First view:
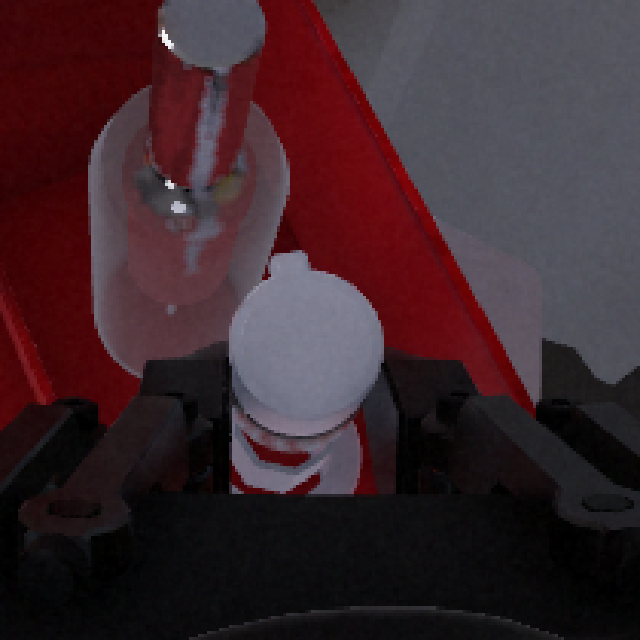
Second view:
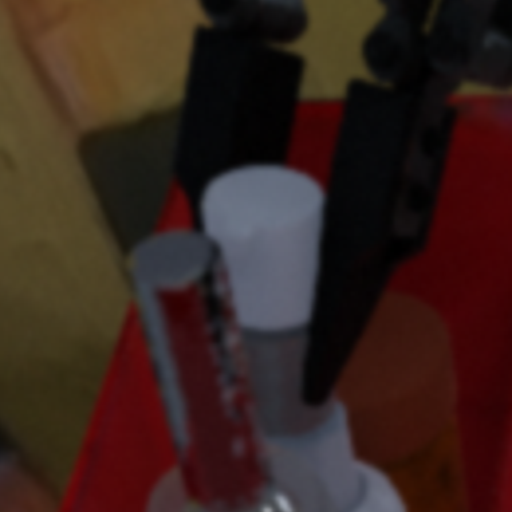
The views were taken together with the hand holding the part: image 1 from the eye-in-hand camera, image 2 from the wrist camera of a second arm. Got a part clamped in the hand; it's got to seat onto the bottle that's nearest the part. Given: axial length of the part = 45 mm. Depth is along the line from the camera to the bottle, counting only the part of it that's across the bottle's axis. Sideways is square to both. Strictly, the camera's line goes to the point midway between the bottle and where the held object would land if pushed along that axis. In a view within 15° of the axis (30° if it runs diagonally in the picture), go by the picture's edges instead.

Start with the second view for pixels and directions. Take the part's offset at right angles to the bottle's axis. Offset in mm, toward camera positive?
4 mm
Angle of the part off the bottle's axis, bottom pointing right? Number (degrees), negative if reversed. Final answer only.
-8
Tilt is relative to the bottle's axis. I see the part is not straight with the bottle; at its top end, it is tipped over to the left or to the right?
It is tipped to the right.
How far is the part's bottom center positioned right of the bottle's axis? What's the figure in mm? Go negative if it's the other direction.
-4
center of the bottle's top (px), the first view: (286, 424)
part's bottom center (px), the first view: (293, 387)
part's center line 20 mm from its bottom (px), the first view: (298, 369)
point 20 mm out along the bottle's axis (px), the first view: (300, 398)
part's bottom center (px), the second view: (277, 405)
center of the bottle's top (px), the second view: (300, 420)
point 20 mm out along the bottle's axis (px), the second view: (282, 335)
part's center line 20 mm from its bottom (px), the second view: (271, 315)
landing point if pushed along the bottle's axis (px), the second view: (284, 434)
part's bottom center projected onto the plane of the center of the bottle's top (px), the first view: (288, 396)
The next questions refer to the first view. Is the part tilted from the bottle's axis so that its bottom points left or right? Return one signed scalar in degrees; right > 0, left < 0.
1
